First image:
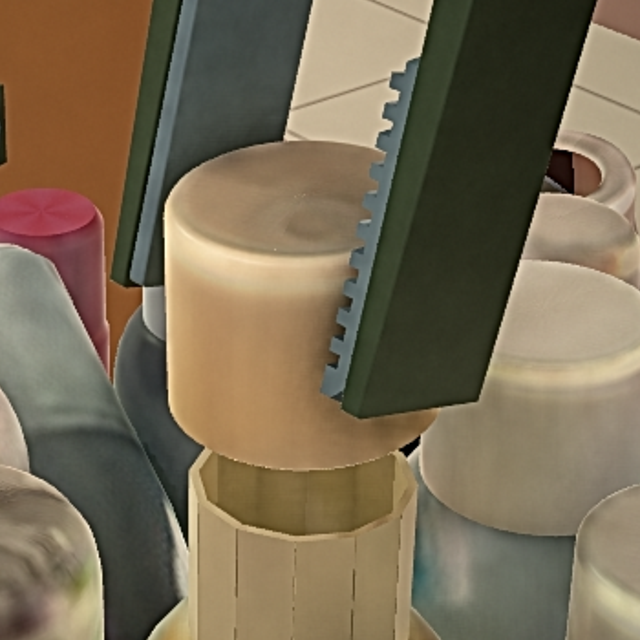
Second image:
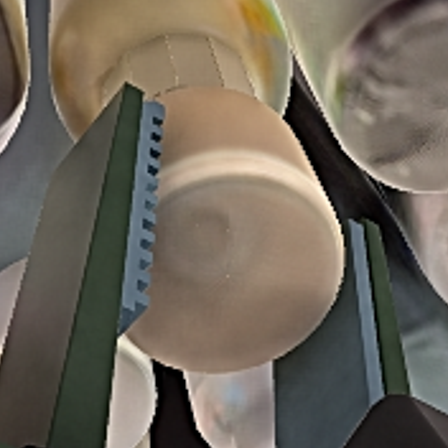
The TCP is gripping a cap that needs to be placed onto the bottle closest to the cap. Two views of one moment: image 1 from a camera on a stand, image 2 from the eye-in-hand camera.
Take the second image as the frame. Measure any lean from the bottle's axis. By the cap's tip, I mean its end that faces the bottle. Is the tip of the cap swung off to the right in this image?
No.

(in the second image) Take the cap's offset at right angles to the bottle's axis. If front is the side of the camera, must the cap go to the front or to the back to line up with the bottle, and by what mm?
To the back, 3.3 mm.

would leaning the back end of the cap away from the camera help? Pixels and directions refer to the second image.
yes

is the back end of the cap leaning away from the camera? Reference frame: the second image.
no

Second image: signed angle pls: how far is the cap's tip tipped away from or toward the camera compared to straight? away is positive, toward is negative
+2°
